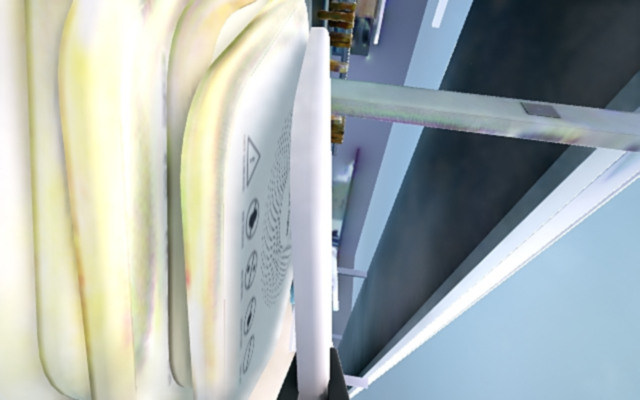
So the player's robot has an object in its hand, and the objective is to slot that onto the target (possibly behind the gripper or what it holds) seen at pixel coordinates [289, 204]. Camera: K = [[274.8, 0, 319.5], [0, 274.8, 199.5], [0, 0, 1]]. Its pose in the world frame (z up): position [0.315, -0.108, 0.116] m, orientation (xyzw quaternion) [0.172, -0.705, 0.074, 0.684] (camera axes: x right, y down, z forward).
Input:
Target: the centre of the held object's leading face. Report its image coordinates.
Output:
(317, 229)
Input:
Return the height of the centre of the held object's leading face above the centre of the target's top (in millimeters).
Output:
22.6 mm
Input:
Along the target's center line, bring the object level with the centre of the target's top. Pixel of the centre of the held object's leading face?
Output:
(287, 225)
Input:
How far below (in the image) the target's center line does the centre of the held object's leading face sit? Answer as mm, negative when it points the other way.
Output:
+15.3
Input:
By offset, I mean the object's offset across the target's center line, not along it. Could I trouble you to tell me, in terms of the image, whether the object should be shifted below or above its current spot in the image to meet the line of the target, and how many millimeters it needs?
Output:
Above, 15.3 mm
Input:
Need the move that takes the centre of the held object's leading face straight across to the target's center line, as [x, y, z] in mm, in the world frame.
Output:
[6.0, -14.2, 0.0]
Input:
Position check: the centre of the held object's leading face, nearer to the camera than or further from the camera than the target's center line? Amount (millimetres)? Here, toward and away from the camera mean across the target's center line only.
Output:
Can't tell exactly from this view: somewhere between 4.0 mm nearer and 15.0 mm further. I'd look again from closer, or from another side.
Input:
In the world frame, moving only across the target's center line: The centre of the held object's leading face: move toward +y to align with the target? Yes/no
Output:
No
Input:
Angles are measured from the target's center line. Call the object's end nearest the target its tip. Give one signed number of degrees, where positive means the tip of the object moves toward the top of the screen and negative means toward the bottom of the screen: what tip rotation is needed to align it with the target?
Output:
8
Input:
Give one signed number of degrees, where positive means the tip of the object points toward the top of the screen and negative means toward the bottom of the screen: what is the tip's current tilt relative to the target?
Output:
-8
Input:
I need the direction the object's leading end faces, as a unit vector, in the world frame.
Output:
[-0.04, 0.13, -0.99]
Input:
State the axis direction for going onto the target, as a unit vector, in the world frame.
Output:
[0.00, 0.00, -1.00]
